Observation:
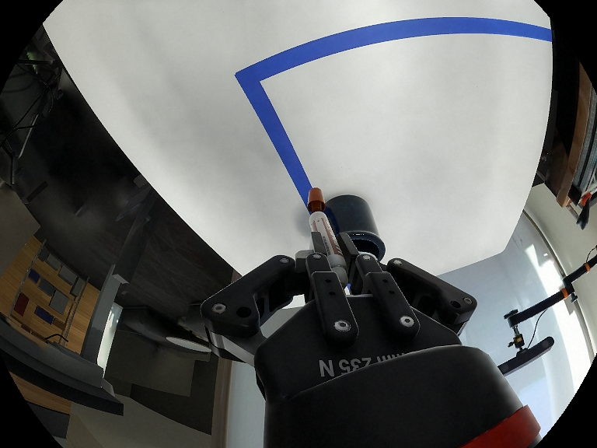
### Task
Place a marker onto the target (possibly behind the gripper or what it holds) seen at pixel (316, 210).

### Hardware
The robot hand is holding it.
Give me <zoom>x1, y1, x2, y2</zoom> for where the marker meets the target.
<zoom>260, 170, 360, 270</zoom>
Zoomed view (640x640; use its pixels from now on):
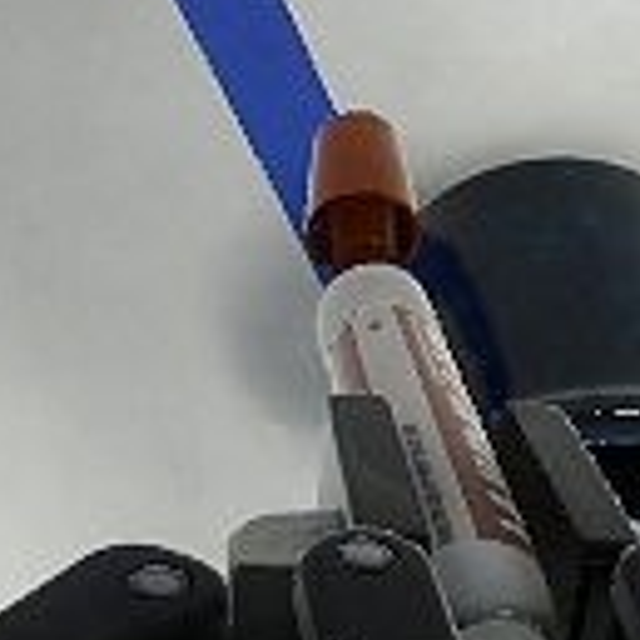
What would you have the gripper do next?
Swing the marker's back end 6° left and 23° farther from the camera, pivoting on its leading end. Shift the marker 0.6 mm left and 6.8 mm closer to the camera. Then slide it straight on.
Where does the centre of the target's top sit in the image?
x=364, y=260
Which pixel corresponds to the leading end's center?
x=372, y=316
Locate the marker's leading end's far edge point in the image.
x=378, y=368
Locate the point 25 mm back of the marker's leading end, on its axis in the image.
x=395, y=385
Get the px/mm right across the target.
6.4
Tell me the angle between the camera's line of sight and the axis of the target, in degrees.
43
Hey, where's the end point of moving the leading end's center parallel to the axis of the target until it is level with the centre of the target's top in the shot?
x=370, y=291
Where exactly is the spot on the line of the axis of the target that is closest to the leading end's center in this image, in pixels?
x=366, y=285
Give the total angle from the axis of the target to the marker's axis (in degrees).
23
